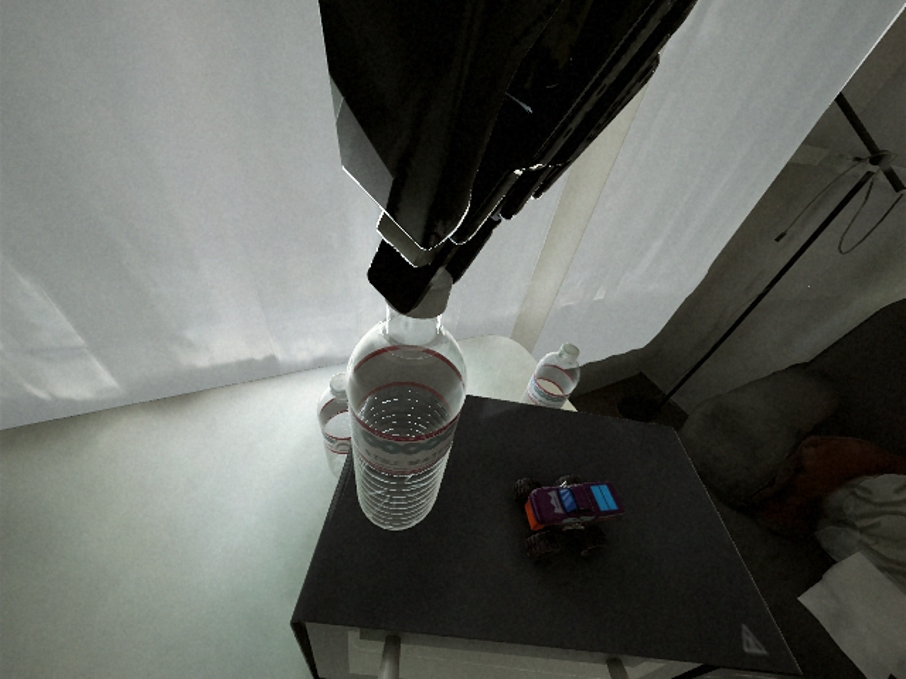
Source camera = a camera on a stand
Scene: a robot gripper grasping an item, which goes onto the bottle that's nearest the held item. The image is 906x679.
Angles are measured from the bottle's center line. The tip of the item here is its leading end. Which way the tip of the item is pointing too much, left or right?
It points too much to the left.
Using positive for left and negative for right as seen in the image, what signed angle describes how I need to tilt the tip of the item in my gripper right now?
-6°
